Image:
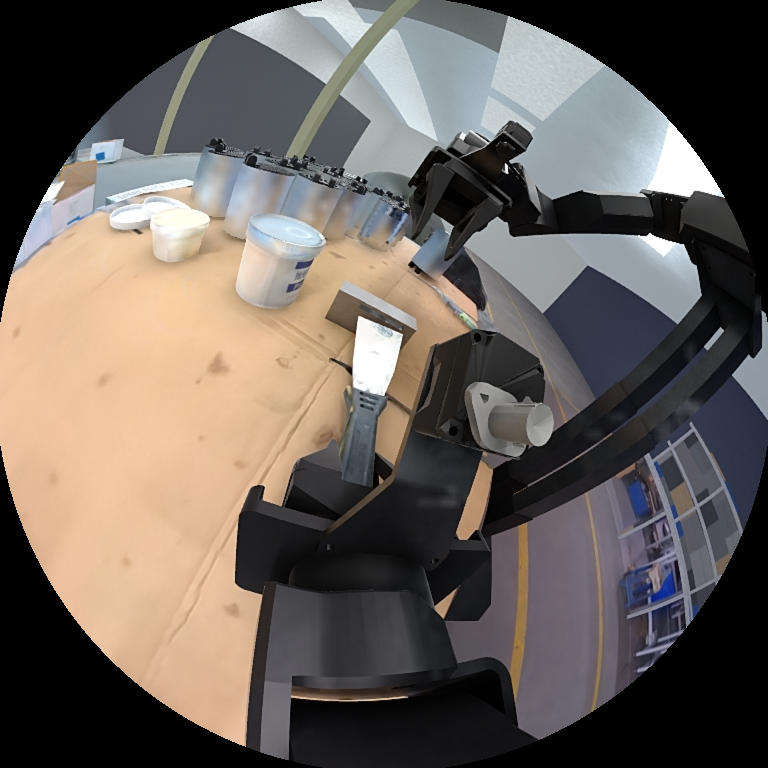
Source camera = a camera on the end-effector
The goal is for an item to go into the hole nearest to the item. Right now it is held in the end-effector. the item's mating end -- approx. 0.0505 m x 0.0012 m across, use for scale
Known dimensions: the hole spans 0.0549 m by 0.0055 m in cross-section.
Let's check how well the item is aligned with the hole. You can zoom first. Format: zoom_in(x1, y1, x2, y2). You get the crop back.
zoom_in(270, 300, 490, 520)
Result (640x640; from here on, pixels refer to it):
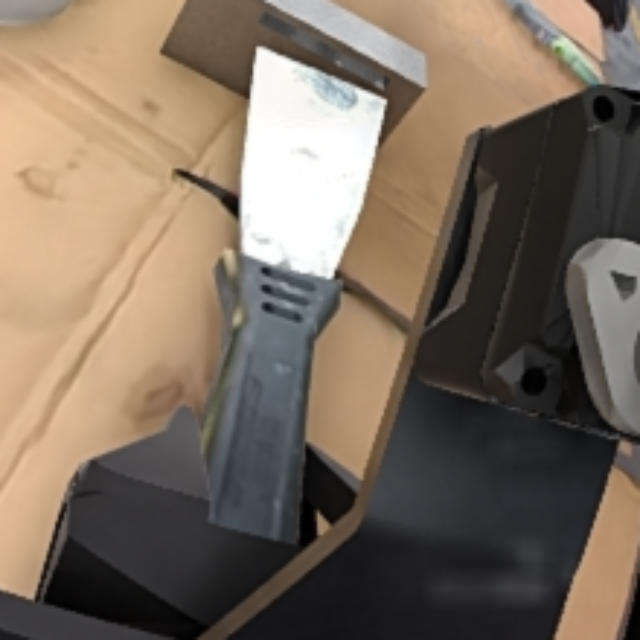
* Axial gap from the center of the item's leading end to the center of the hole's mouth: 17.8 mm
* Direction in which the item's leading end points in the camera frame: [0.11, -0.74, 0.67]
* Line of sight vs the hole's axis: 29 degrees

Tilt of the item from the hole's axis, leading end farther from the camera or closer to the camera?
Closer

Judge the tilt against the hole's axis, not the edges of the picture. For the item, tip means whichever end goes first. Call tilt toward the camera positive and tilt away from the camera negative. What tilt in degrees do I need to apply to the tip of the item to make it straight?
-5°
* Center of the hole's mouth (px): [325, 51]
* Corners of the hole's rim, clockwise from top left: [264, 11], [391, 79], [383, 89], [257, 22]
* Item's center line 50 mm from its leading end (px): [303, 166]

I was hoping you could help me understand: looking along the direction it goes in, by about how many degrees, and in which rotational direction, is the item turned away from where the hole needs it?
6° counterclockwise

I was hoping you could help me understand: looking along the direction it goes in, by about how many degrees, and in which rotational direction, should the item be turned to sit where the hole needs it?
6° clockwise
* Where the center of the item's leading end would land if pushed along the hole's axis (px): [326, 49]
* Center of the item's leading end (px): [322, 73]
